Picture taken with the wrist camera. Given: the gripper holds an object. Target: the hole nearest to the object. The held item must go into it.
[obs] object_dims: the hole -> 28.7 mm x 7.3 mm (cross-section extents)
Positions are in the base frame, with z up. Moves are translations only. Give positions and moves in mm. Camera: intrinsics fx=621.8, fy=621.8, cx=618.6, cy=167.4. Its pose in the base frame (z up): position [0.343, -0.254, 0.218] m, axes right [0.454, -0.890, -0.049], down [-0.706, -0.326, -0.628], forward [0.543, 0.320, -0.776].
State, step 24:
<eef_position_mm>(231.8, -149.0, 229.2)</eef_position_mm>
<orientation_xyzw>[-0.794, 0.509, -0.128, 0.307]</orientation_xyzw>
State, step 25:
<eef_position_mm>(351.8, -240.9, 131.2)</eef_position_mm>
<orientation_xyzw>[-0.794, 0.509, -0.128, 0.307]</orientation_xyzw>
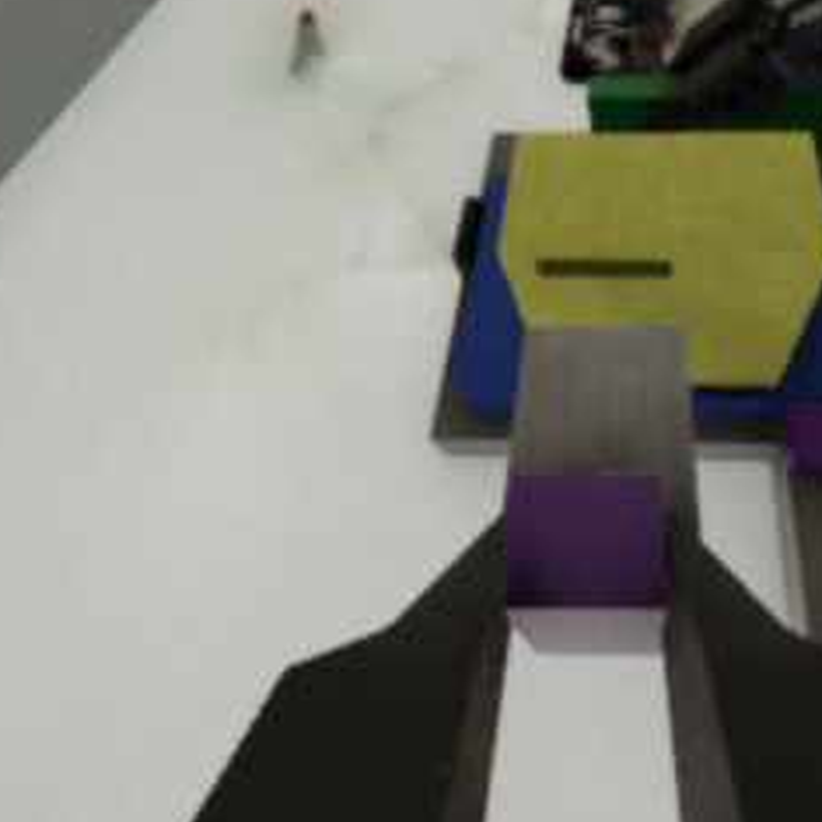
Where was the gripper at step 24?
(231.8, -149.0, 229.2)

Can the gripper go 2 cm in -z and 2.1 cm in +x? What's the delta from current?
(21.0, 0.0, -20.0)
